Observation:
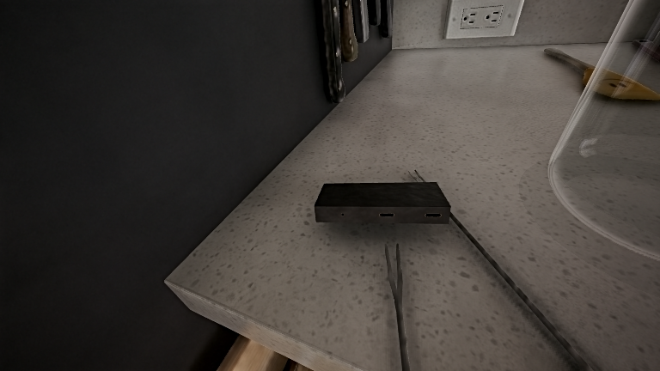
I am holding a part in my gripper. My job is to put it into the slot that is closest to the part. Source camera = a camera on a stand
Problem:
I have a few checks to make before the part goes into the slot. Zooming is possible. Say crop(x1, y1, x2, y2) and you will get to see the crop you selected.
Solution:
crop(350, 200, 450, 300)
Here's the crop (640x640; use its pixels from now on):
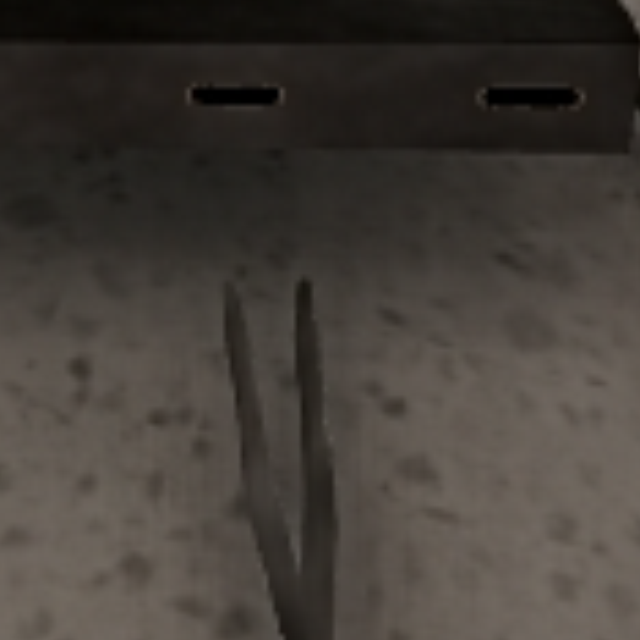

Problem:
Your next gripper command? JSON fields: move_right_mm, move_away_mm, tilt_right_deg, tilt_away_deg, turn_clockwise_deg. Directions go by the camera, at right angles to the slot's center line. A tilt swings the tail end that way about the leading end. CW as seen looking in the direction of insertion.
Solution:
{"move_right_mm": -0.9, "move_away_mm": -6.7, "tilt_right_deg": 0, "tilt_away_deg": -10, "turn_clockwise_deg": 2}

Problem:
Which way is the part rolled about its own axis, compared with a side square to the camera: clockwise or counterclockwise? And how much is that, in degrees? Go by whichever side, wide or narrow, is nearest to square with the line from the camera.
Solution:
clockwise, 4 deg
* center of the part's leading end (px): (266, 282)
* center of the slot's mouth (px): (234, 95)
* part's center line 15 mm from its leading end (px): (283, 436)
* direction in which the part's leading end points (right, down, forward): [0.12, -0.55, 0.83]
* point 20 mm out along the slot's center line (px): (248, 225)

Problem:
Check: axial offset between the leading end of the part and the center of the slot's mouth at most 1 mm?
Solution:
no
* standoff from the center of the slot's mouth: 18 mm
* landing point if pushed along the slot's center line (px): (251, 158)
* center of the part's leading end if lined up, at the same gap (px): (246, 212)
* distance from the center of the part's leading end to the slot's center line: 7 mm
